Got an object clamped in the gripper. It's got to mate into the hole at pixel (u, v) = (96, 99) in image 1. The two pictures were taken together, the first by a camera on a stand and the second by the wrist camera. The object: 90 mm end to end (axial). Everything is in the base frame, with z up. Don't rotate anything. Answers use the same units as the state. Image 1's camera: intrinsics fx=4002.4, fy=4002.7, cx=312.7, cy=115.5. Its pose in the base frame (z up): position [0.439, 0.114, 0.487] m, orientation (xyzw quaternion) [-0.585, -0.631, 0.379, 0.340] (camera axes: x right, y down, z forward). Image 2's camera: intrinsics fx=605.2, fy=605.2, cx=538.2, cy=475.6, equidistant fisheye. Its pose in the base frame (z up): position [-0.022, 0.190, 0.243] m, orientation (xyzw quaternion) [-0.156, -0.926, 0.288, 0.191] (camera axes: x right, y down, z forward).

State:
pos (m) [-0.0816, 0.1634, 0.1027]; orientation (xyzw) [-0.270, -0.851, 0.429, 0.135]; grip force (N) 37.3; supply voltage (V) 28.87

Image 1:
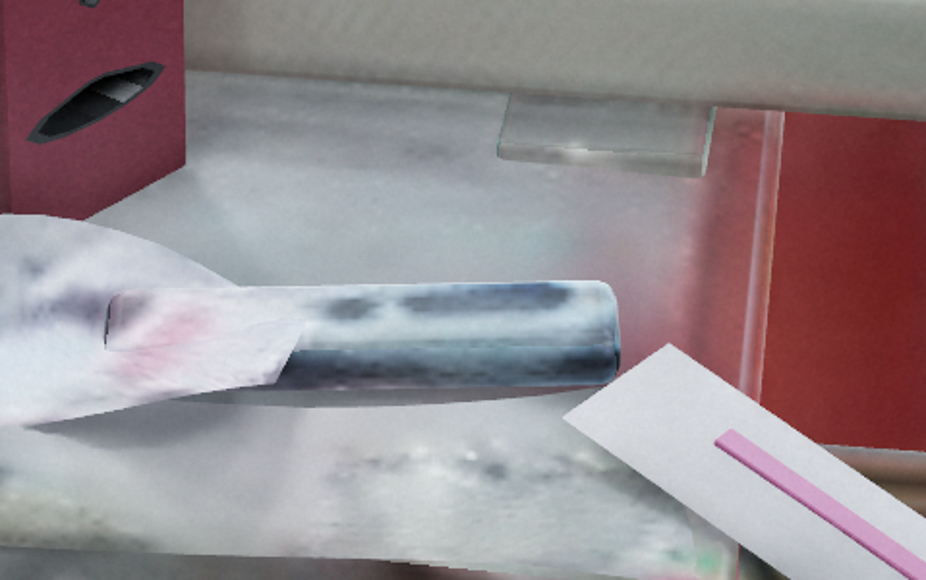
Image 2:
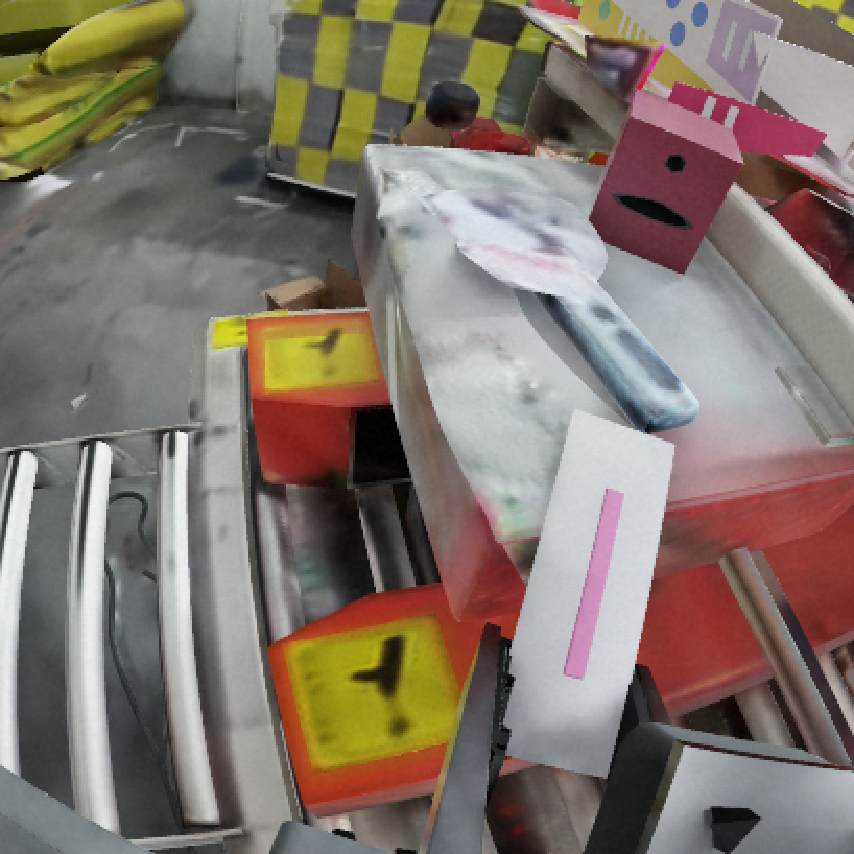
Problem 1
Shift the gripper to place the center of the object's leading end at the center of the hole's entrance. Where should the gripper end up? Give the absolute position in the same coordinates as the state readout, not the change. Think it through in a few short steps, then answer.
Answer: Now at [-0.0816, 0.1634, 0.1027]
Move by [-0.0639, -0.0938, 0.0146]
x: -0.0816 - 0.0639 = -0.1455
y: 0.1634 - 0.0938 = 0.0696
z: 0.1027 + 0.0146 = 0.1173
So: [-0.1455, 0.0696, 0.1173]
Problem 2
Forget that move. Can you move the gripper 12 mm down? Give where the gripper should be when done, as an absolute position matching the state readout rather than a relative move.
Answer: [-0.0816, 0.1634, 0.0907]
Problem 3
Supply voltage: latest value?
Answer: 28.87 V
